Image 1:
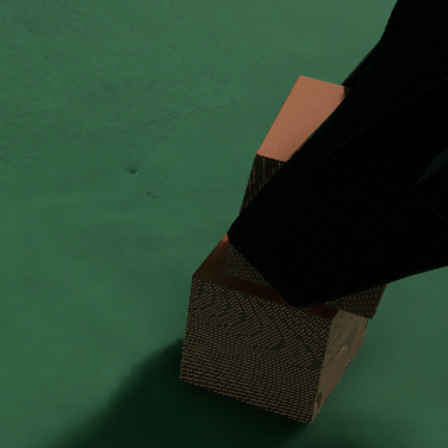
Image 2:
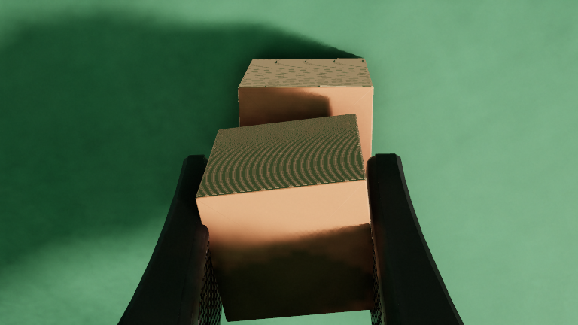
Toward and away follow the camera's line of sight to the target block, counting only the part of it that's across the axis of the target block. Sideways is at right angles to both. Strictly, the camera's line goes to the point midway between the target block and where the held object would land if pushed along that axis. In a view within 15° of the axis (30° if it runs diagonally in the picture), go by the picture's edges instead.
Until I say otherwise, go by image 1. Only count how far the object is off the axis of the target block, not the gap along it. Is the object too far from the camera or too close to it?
Too close to the camera, by 4 mm.
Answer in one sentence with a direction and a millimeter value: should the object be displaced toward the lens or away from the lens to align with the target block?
It should be displaced 4 mm away from the lens.
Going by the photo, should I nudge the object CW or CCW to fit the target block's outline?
Nudge it 7° CW.
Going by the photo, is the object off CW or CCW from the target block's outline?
It's off 7° CCW.
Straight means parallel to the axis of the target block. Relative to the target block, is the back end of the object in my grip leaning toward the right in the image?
Yes
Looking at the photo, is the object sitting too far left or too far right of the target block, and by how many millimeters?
Too far right, 5 mm
